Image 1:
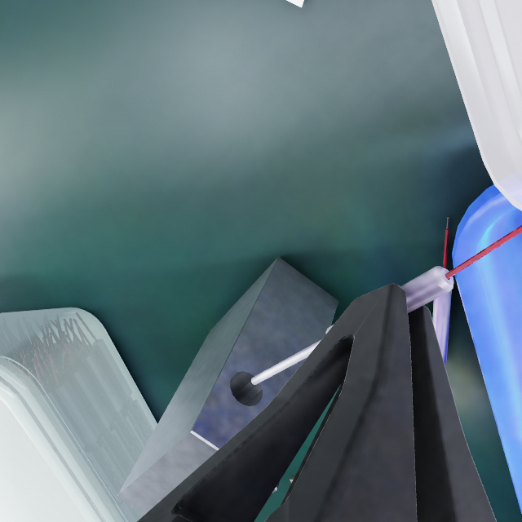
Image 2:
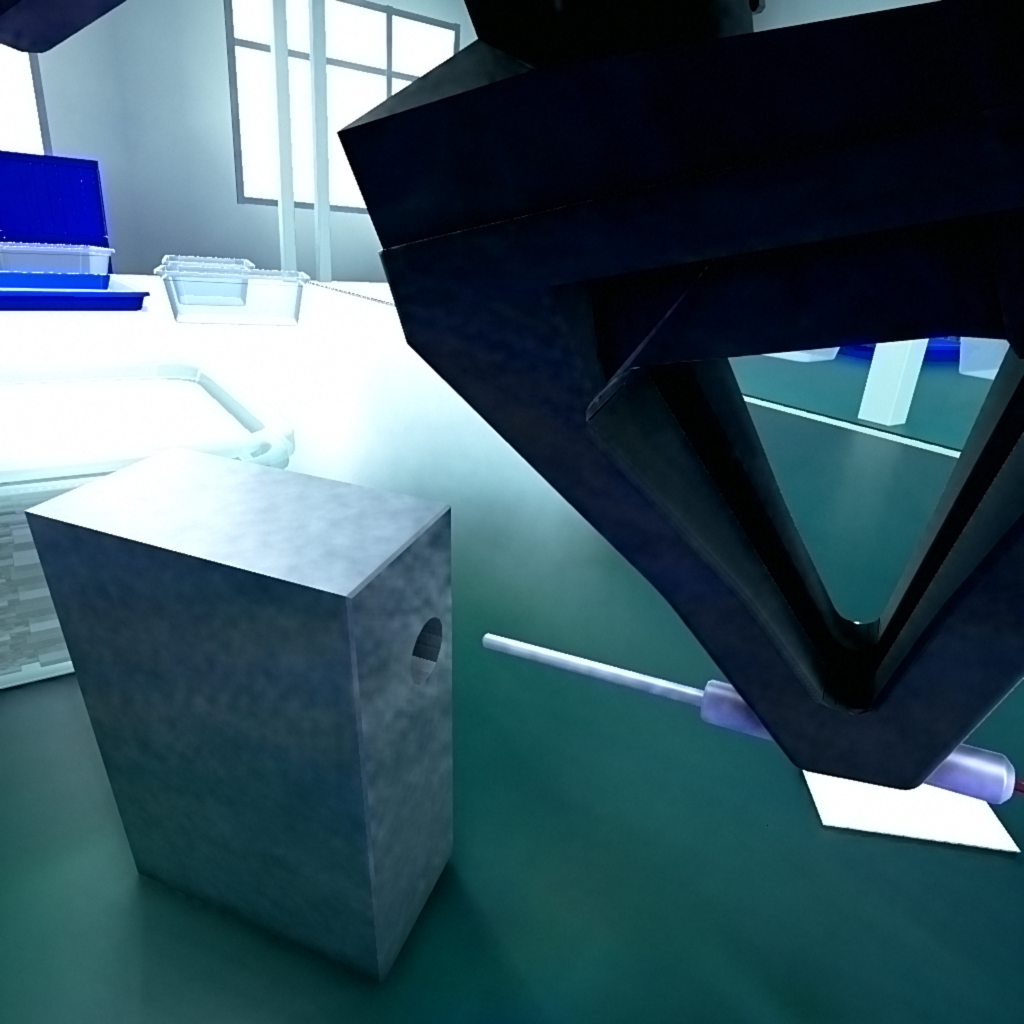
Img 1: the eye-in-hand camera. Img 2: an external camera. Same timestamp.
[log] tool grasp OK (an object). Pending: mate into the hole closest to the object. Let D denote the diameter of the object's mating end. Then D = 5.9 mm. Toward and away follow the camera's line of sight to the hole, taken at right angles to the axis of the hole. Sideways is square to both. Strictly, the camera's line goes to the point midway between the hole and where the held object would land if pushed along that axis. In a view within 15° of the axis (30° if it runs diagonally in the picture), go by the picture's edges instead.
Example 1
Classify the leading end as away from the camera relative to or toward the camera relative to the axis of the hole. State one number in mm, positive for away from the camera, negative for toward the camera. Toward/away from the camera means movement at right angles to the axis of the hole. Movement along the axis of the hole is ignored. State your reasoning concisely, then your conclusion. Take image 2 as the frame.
Image 2: leading end at [484, 639], hole at [427, 650]
Image 1: leading end at [253, 381], hole at [246, 388]
Let g be the gap along the axis, d the offset away from image 2's camera, and s the offset downward in image 2
s ≈ -4.3 mm
In image 2 it looks 8.6 mm out along the axis: 0.93 g + 0.37 d + 0.01 s = 8.6
In image 1 it looks -0.2 mm across the axis (down is positive): -0.94 d + 0.35 s = -0.2
Solving: g = 9.8 mm, d = -1.4 mm
So: -1.4
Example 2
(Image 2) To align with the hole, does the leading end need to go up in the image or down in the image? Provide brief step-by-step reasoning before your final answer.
Leading end at [484, 639], hole at [427, 650]
Gap along the axis ≈ 9.8 mm
Pushed straight in, it lands at [431, 625]
Its miss has a component of 25.5 px up in the image
Scale that way ≈ 5.98 px/mm
Offset = 25.5 / 5.98 = 4.3 mm
So: Down
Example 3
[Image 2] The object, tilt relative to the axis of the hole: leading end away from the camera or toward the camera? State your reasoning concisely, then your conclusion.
If it were straight, the object would be seen about 72° from end-on
It's seen about 64° from end-on
Its rear end leans 72 - 64 = 8° toward the camera, so its leading end points away from the camera
So: Away
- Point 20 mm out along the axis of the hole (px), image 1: [280, 359]
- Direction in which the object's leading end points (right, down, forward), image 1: [-0.57, 0.45, 0.69]
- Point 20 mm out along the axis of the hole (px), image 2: [537, 681]
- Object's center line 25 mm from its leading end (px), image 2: [628, 679]
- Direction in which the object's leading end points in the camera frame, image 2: [-0.89, -0.16, 0.44]
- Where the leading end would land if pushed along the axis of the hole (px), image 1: [237, 395]
